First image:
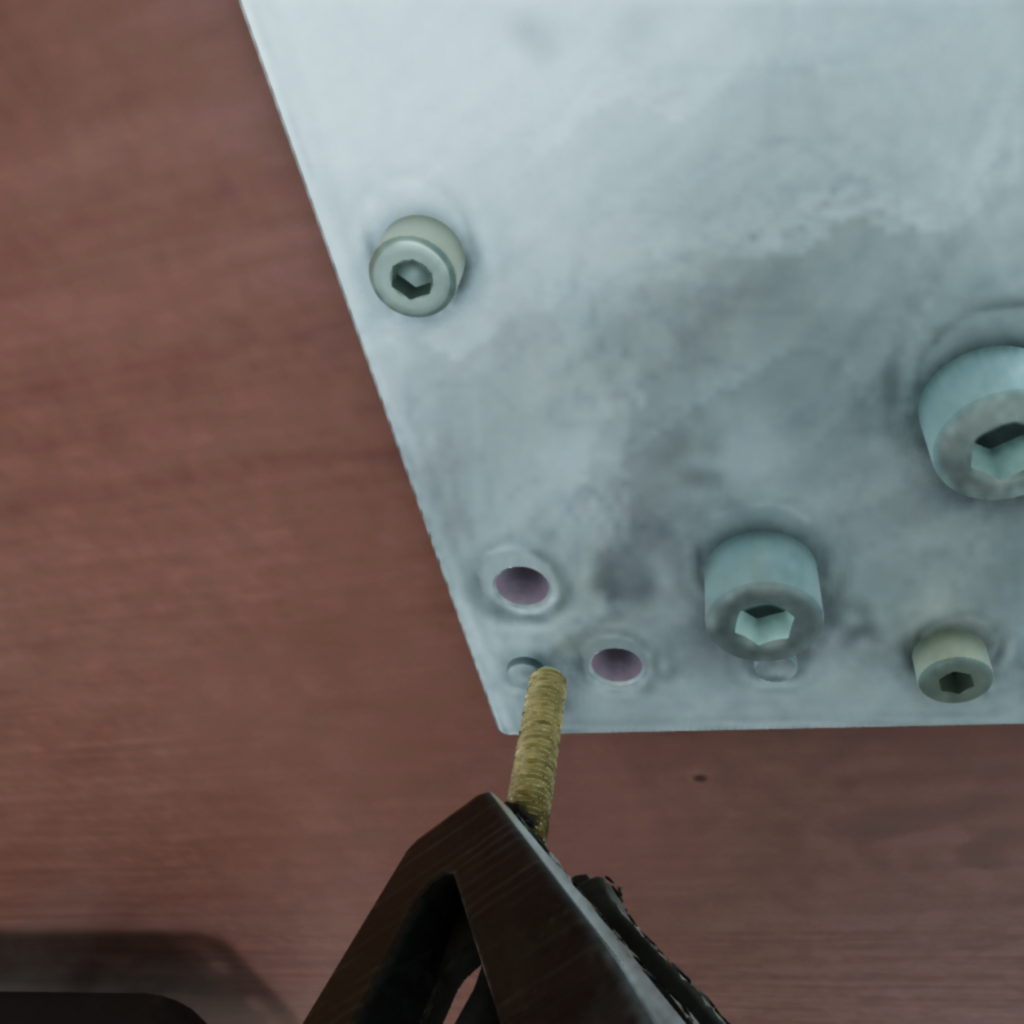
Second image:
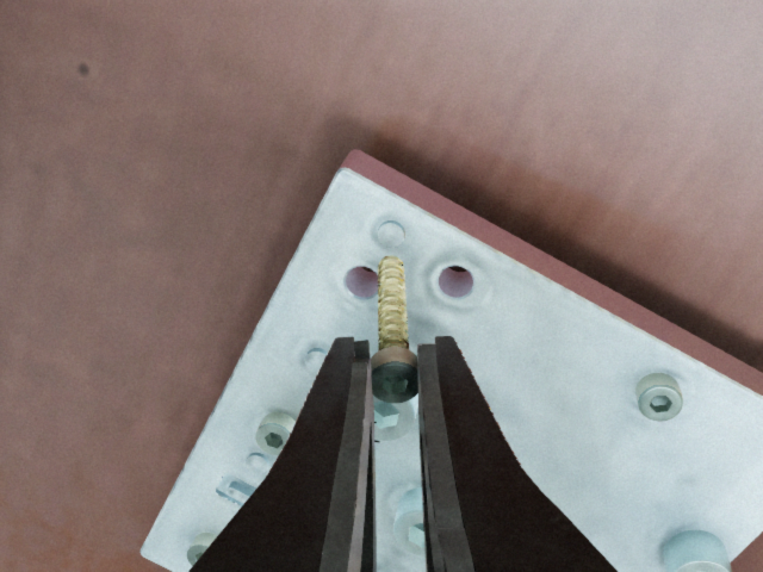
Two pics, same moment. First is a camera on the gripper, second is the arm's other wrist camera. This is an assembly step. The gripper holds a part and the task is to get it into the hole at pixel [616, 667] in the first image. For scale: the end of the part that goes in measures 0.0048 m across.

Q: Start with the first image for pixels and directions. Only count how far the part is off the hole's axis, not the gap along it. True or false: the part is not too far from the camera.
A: True
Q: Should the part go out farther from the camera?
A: Yes
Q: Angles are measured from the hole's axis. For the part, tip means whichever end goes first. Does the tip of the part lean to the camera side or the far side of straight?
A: It leans to the far side, by 12.1°.
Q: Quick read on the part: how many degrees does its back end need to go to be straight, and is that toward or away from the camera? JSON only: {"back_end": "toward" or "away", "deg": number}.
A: {"back_end": "away", "deg": 12.1}
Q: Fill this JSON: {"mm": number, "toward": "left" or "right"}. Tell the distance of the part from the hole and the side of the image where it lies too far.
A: {"mm": 8.5, "toward": "left"}
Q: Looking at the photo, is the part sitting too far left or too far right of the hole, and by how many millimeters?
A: Too far left, 8.5 mm
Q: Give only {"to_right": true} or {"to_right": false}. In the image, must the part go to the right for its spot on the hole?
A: {"to_right": true}
